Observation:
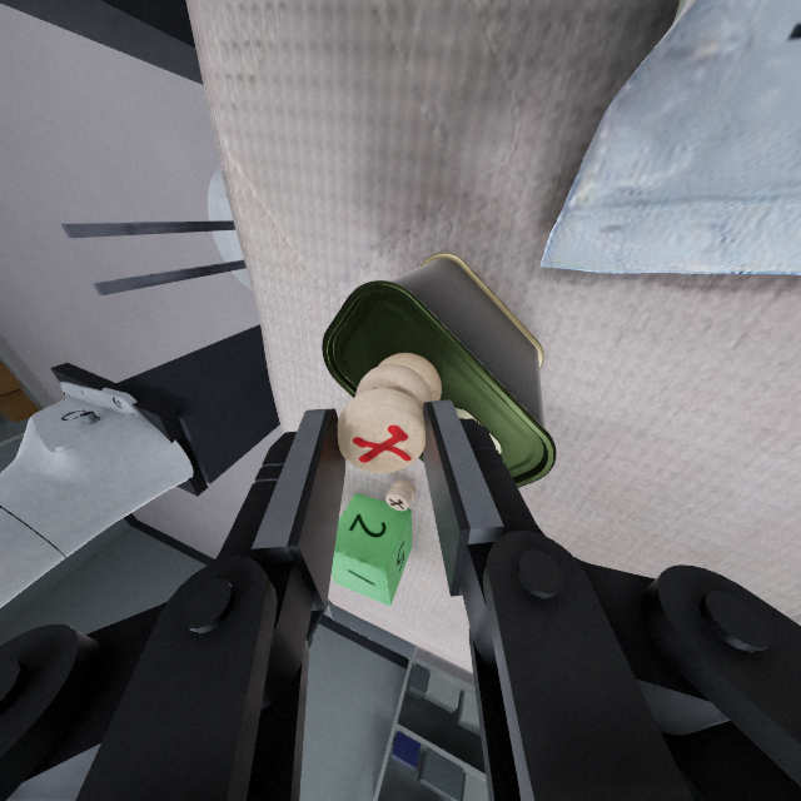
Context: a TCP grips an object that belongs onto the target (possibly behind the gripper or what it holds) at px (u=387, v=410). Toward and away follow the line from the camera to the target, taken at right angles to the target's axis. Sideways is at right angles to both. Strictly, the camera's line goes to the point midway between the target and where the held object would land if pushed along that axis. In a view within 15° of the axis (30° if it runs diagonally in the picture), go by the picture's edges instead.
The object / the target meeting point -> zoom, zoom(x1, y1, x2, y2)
zoom(300, 320, 460, 480)
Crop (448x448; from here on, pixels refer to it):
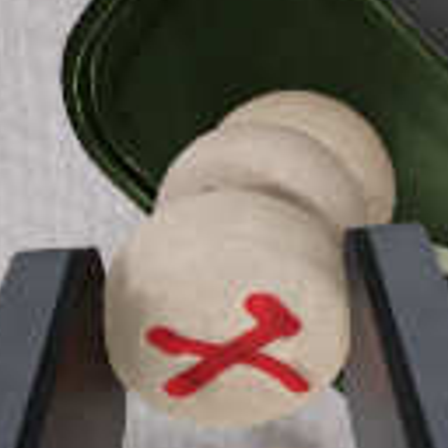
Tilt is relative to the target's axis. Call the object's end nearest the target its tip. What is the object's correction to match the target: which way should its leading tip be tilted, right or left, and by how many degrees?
Right, 21 degrees
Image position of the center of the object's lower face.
x=228, y=281
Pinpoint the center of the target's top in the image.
x=243, y=252
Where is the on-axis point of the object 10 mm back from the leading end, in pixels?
x=230, y=347
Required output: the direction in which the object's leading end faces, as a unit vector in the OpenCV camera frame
[-0.07, -0.56, 0.83]
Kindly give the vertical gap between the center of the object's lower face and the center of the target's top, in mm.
5.6 mm
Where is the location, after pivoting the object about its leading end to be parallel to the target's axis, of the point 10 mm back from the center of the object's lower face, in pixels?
x=185, y=342
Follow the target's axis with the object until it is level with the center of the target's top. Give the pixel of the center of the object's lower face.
x=248, y=252
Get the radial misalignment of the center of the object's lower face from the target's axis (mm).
0.6 mm
